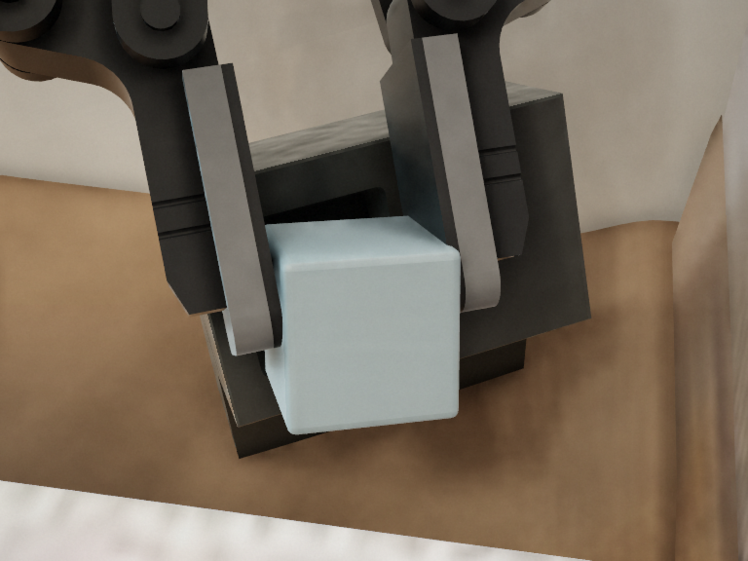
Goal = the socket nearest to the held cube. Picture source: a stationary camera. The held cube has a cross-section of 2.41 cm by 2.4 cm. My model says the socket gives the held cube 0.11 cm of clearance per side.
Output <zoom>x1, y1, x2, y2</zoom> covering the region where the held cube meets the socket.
<zoom>110, 20, 510, 420</zoom>
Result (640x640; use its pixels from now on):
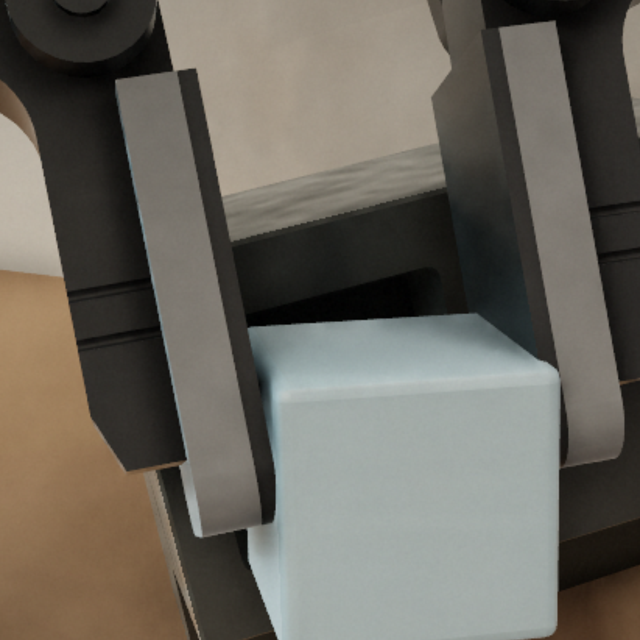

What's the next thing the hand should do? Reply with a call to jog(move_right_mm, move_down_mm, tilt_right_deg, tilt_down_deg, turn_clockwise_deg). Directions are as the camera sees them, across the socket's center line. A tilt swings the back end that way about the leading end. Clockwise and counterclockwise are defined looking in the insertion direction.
jog(-0.6, 0.3, 3, 1, -11)

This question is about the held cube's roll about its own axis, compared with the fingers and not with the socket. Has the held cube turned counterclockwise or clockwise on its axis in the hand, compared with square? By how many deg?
clockwise, 6°

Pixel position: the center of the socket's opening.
[340, 420]

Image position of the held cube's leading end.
[365, 439]

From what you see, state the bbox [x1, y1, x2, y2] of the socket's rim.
[183, 263, 484, 574]

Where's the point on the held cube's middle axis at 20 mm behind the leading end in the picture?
[413, 504]

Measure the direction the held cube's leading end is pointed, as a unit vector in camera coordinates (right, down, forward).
[-0.23, -0.26, 0.94]

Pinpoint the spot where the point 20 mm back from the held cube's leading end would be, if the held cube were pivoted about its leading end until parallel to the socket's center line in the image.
[424, 506]

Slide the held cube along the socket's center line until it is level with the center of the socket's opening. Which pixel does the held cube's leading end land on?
[346, 417]

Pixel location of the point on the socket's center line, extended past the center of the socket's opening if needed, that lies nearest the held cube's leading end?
[359, 443]
